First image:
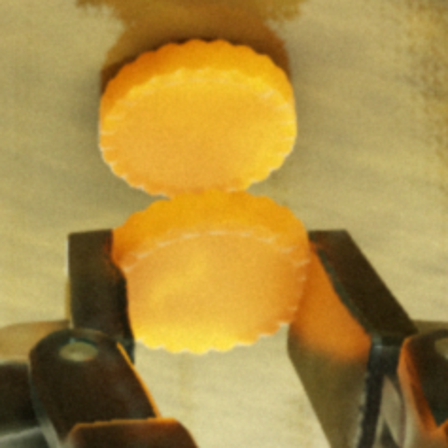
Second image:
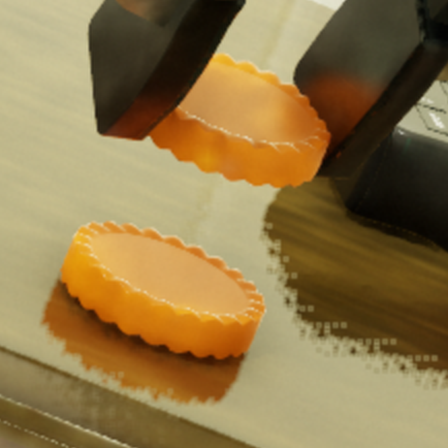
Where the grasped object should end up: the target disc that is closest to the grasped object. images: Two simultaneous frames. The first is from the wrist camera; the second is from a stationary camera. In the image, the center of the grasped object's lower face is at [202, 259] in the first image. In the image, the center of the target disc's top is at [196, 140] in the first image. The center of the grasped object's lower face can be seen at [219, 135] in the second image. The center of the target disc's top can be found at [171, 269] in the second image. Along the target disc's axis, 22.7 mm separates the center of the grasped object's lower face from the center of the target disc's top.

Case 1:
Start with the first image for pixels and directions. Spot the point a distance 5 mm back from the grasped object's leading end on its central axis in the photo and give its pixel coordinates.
[206, 284]

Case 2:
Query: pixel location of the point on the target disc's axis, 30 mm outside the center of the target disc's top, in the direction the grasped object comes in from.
[203, 292]

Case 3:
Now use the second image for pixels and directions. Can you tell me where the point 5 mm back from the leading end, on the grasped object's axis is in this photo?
[230, 107]

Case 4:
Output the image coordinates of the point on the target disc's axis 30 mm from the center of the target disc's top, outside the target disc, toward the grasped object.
[243, 97]

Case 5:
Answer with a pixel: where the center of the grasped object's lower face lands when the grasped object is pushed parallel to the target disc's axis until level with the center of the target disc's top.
[165, 264]

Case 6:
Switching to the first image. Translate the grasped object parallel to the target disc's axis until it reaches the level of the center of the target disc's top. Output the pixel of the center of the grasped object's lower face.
[197, 147]

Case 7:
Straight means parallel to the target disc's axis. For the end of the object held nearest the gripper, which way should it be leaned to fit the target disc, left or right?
left

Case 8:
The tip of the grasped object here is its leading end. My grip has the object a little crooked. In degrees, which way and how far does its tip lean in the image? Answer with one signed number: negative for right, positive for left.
4°

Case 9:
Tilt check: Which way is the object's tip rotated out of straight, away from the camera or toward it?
The tip is rotated 4° away from the camera.

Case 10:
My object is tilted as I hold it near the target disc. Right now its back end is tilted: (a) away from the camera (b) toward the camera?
b

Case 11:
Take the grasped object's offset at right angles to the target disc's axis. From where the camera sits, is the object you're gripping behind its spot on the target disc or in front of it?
Behind

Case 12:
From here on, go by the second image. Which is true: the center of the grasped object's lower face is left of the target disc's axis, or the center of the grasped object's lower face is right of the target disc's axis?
left

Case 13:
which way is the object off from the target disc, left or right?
left

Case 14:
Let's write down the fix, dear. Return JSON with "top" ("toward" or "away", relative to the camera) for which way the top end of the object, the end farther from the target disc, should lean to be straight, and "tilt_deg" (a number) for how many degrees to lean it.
{"top": "away", "tilt_deg": 6}
